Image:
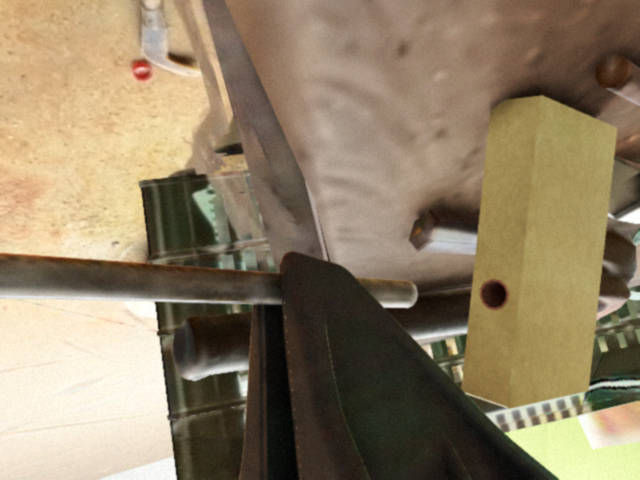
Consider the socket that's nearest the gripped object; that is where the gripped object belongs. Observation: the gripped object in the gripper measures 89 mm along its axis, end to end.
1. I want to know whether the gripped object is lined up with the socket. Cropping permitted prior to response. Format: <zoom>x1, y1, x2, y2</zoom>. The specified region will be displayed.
<zoom>350, 180, 540, 370</zoom>
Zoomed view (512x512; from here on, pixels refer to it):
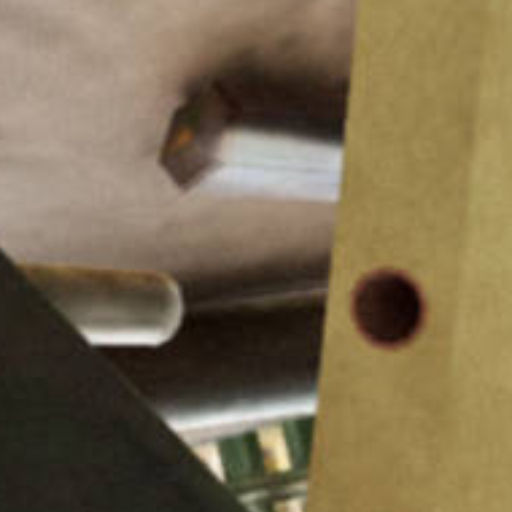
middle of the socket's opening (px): [387, 307]
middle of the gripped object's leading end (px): [153, 307]
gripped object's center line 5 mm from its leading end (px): [105, 305]
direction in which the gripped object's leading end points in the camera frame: [0.78, 0.09, 0.62]
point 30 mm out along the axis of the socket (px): [159, 306]
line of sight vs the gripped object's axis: 42°
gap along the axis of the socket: 32.8 mm
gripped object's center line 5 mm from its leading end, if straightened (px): [106, 307]
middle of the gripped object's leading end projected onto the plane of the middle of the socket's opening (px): [405, 309]
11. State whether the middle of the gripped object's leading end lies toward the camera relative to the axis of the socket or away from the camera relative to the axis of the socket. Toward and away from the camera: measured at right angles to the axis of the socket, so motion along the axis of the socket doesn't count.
toward
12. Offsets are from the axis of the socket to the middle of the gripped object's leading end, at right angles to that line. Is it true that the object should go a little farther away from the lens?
Yes
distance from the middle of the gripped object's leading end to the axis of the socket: 1.8 mm
